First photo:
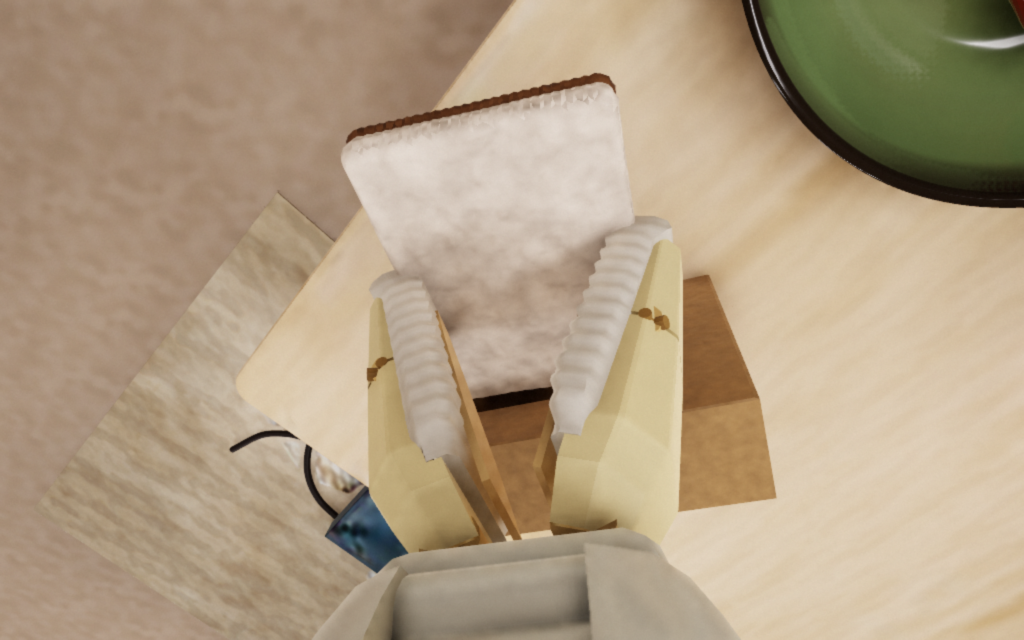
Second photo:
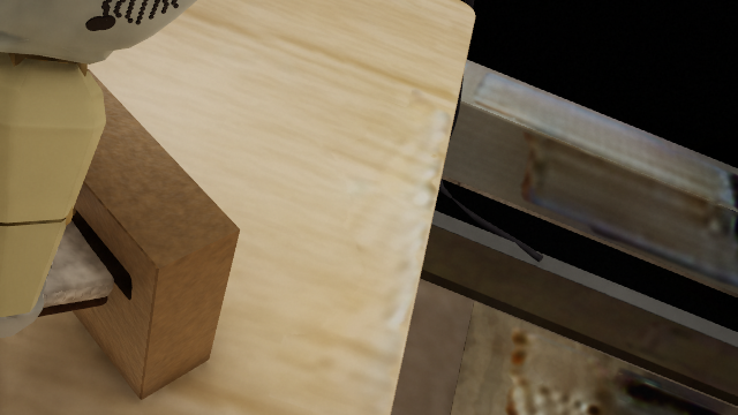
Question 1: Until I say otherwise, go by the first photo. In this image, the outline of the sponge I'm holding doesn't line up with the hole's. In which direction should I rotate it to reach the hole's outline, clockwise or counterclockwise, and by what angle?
Clockwise, 2°.
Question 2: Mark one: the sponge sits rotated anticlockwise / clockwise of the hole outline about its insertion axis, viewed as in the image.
anticlockwise
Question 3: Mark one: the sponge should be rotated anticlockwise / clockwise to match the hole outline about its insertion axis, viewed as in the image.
clockwise
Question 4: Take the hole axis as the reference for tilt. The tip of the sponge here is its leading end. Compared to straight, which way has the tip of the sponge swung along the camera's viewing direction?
Away from the camera
